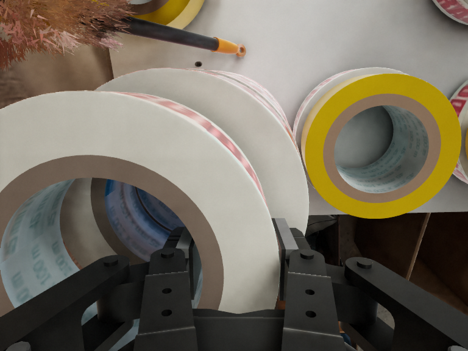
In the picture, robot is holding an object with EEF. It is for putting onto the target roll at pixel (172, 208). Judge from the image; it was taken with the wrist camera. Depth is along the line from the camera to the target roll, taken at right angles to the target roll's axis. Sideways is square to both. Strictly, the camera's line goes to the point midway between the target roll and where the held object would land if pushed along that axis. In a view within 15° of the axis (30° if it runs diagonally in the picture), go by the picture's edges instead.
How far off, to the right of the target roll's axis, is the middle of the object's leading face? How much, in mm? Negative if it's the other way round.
-7.5
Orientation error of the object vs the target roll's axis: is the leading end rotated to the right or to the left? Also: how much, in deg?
3 deg left
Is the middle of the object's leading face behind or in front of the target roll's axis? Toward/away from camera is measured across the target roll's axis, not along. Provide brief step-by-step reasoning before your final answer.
Leading end at (135, 230), target roll at (172, 208)
Gap along the axis ≈ 13.8 mm
Pushed straight on, it lands at (145, 219)
Its miss has a component of 25.7 px away from the viewer
Scale that way ≈ 1.58 px/mm
Offset = 25.7 / 1.58 = 16.3 mm
So: behind
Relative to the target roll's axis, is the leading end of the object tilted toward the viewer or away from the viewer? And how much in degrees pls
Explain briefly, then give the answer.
If it were straight, the object would be seen about 36° from end-on
It's seen about 29° from end-on
Its tail end leans 36 - 29 = 7° toward the viewer, so its leading end points away from the viewer
So: 7 deg away
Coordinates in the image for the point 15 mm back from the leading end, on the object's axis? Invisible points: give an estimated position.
(125, 243)
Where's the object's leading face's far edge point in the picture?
(62, 317)
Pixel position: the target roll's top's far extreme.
(103, 288)
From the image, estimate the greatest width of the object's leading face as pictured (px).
272
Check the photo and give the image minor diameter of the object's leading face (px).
244
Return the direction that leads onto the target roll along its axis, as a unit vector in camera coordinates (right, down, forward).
[0.12, -0.29, 0.95]
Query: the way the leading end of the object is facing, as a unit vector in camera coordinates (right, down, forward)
[0.00, -0.24, 0.97]
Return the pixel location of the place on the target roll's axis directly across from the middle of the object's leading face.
(164, 218)
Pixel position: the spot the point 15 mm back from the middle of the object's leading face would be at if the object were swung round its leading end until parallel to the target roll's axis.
(122, 244)
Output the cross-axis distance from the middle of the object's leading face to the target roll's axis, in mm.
17.9
